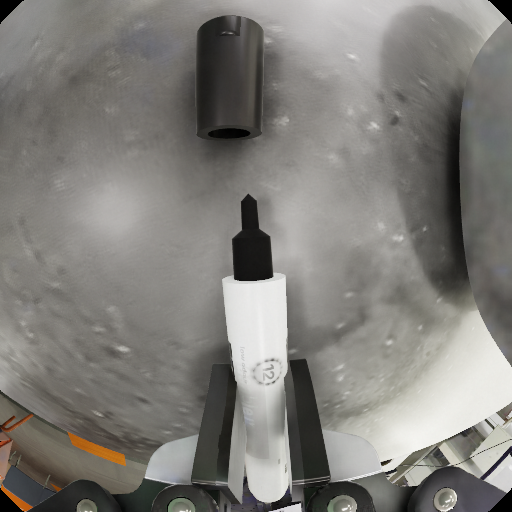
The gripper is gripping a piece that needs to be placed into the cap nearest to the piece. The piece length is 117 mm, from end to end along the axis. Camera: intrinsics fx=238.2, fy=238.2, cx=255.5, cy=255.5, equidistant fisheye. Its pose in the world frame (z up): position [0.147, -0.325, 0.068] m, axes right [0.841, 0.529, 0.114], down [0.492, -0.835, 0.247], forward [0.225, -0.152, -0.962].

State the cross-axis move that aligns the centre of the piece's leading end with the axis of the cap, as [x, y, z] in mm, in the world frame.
[-3.8, -2.5, 0.2]
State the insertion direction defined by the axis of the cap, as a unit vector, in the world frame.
[-0.54, 0.84, 0.01]
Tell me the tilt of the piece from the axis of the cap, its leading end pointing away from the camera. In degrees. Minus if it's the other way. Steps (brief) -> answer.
If it were straight, the piece would be seen about 90° from end-on
It's seen about 79° from end-on
Its rear end leans 90 - 79 = 11° closer to the camera, so its leading end points farther from the camera
Final answer: +11
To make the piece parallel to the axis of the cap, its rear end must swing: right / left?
Left
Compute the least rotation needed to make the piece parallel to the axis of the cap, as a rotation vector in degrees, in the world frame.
[9, 6, -2]
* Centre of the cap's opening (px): (229, 133)
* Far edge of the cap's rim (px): (229, 138)
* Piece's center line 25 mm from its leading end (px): (254, 292)
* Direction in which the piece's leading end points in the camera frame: [-0.06, -0.99, -0.08]
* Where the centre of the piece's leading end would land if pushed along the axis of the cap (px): (247, 133)
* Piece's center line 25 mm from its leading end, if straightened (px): (250, 287)
